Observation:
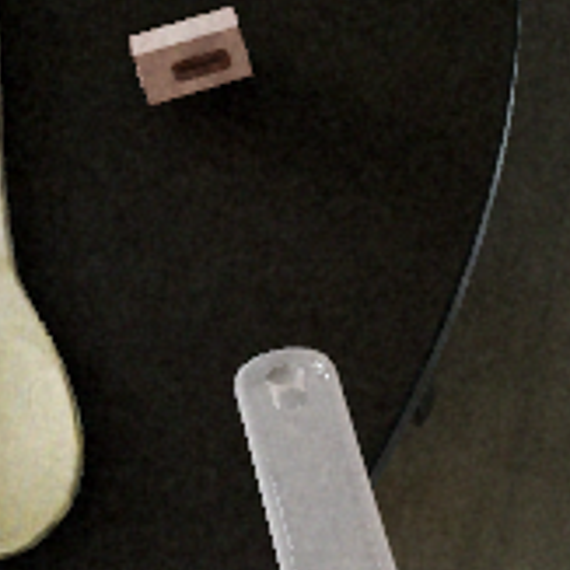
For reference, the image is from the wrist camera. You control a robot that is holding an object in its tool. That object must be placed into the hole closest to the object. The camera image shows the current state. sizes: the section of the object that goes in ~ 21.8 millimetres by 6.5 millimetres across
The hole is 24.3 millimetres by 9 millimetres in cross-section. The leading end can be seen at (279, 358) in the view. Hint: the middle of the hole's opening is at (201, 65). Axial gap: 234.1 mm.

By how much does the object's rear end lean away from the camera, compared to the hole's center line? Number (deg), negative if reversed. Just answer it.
1
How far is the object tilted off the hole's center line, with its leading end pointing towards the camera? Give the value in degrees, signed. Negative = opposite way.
1
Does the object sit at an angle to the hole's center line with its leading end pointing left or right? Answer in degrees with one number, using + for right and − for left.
-1
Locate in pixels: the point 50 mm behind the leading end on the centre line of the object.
(319, 496)
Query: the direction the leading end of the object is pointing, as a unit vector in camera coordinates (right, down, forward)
[-0.12, -0.43, 0.90]
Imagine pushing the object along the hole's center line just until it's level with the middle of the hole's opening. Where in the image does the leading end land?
(199, 65)
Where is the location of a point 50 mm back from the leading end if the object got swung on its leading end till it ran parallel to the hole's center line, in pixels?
(315, 492)
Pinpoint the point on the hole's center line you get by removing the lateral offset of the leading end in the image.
(282, 358)
